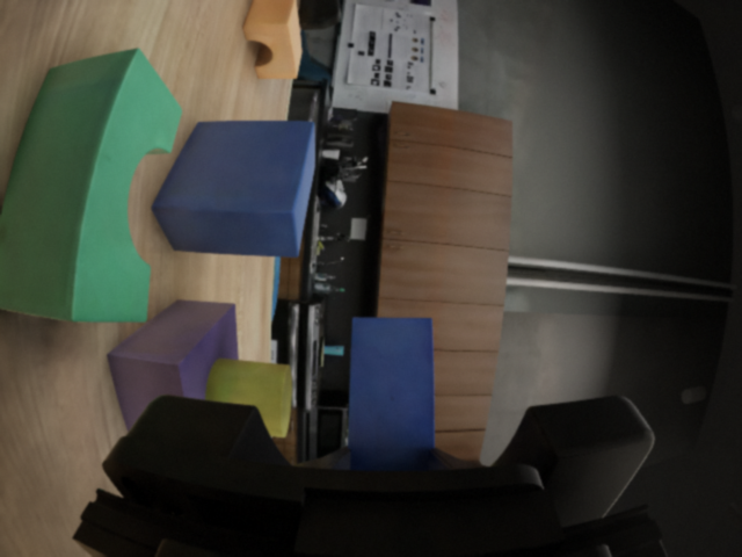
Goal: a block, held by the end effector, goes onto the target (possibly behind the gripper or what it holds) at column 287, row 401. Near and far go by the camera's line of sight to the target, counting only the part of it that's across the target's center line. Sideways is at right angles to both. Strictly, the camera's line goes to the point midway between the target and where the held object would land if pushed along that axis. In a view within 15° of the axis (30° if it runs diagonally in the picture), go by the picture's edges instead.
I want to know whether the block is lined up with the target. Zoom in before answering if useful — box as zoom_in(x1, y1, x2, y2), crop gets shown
zoom_in(240, 300, 480, 540)
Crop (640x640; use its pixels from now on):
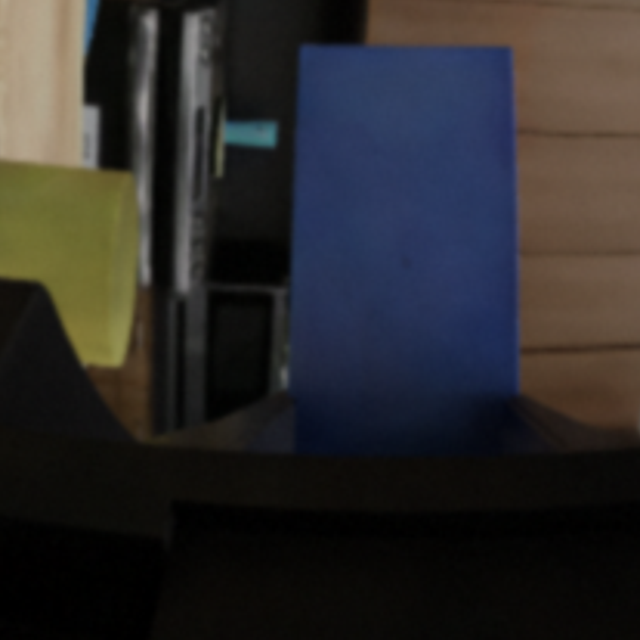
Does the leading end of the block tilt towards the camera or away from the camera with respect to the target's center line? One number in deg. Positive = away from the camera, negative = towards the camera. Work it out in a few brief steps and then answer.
If it were straight, the block would be seen about 93° from end-on
It's seen about 85° from end-on
Its back end leans 93 - 85 = 8° towards the camera, so its leading end points away from the camera
Final answer: 8
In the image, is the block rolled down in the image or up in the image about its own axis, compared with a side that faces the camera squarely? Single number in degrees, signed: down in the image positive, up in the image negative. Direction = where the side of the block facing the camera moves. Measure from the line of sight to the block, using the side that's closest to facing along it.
-3
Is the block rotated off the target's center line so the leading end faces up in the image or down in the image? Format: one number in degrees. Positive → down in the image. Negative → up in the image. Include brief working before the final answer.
Leading end at [310, 280]
30 mm back along its center line: [462, 281]
If it were straight, that would be at [459, 283]
The difference has a component of 2.3 px up in the image
At about 4.96 px/mm, that's 2.3 / 4.96 = 0.5 mm
Its back end leans asin(0.5 / 30) = 1° that way, so its leading end points down in the image
Final answer: 1
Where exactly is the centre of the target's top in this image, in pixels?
[126, 269]
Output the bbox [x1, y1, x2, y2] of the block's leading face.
[282, 39, 328, 504]
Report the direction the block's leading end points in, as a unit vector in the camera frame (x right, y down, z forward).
[-1.00, 0.00, 0.05]
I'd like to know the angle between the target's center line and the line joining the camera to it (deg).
82°
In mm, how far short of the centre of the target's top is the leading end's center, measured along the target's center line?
35.8 mm
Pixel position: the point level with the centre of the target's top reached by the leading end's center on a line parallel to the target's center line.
[129, 269]
